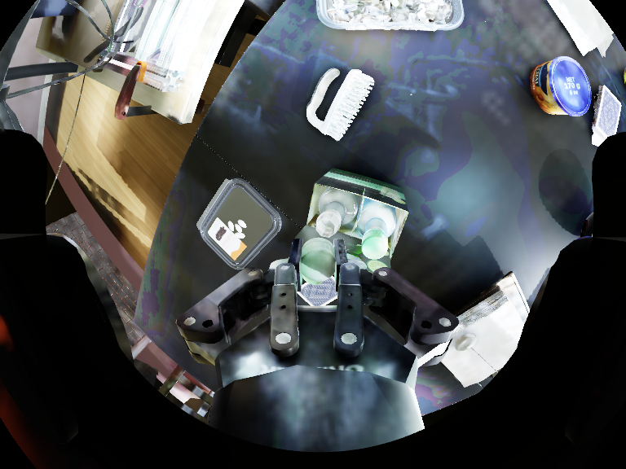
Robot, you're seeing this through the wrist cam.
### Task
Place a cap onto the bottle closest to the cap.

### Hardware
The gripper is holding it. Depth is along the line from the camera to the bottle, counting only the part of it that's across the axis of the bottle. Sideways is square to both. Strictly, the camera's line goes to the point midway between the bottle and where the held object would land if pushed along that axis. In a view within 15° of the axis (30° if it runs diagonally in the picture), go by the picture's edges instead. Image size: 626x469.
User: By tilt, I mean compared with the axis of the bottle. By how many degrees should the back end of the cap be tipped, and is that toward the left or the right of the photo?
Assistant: 12°, toward the left.
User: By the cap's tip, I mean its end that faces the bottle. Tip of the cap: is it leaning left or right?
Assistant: Left.
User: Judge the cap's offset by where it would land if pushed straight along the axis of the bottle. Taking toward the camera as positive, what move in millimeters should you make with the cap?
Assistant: -7 mm
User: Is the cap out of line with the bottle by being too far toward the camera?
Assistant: Yes
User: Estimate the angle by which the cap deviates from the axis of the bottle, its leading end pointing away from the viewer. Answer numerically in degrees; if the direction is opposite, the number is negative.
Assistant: 7
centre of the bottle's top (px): (325, 227)
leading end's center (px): (318, 252)
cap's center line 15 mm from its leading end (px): (318, 263)
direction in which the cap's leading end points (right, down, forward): [0.02, -0.40, 0.92]
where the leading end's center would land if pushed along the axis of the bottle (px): (333, 223)
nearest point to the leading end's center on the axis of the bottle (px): (309, 257)
